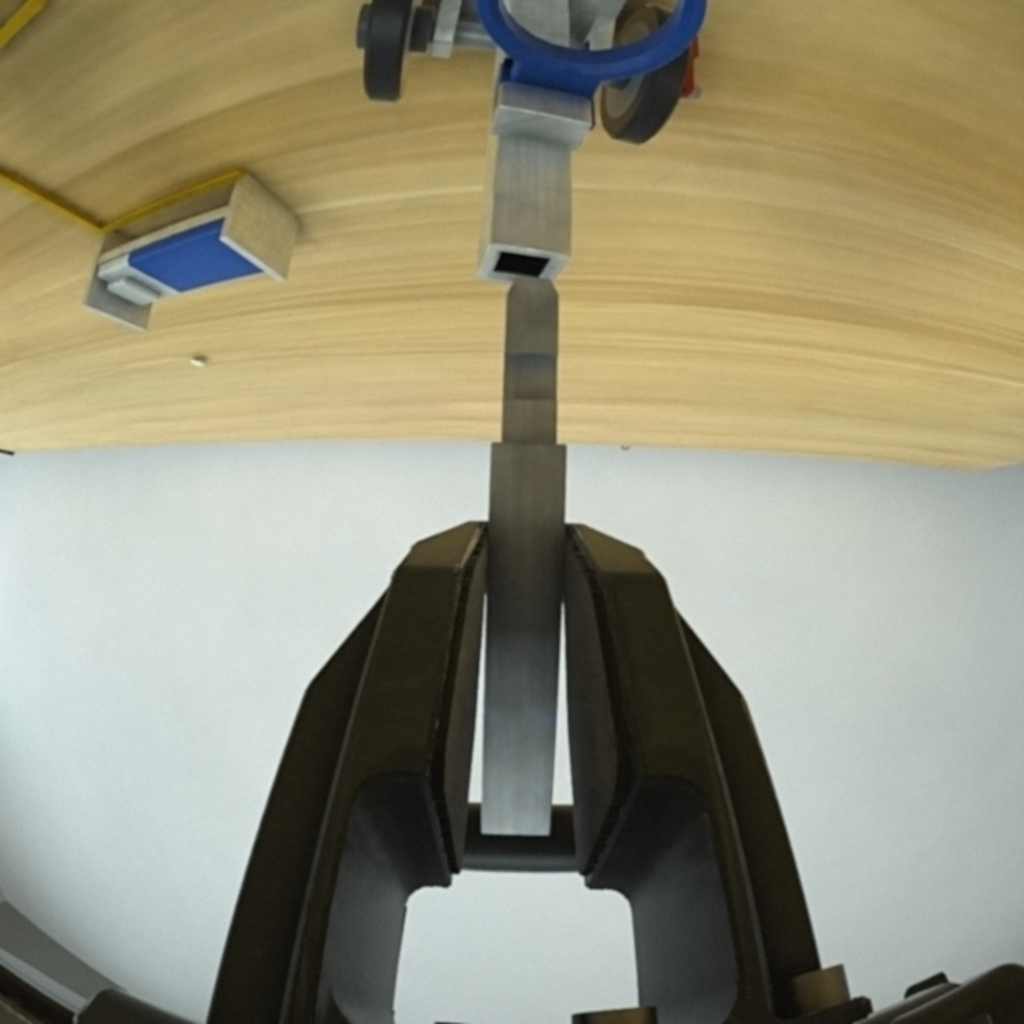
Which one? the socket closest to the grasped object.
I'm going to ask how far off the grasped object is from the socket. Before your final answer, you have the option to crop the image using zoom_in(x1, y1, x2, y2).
zoom_in(430, 200, 720, 490)
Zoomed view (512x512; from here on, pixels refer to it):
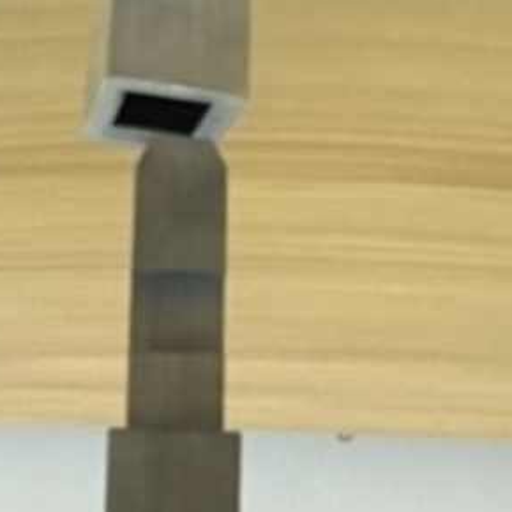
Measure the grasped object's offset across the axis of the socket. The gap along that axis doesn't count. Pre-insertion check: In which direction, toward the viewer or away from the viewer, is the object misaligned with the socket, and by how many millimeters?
Toward the viewer, 3 mm
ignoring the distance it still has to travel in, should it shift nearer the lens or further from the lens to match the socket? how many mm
further from the lens, 3 mm
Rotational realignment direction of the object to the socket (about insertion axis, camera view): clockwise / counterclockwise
clockwise
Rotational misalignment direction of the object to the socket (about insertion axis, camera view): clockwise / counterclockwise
counterclockwise
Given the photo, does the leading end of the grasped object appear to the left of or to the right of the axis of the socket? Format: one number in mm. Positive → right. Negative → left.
2
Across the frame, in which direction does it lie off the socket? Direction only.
right
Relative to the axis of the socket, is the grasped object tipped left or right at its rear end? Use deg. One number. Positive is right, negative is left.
0.7
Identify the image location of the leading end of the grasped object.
(180,149)
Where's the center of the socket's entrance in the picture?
(161,120)
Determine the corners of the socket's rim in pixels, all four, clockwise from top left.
(124,92), (221,107), (194,147), (105,134)
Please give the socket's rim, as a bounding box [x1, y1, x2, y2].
[105, 92, 221, 147]
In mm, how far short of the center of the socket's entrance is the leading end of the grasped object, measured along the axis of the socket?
5 mm
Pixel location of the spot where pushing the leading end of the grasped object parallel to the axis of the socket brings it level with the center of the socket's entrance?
(181,107)
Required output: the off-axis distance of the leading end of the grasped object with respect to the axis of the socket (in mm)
4
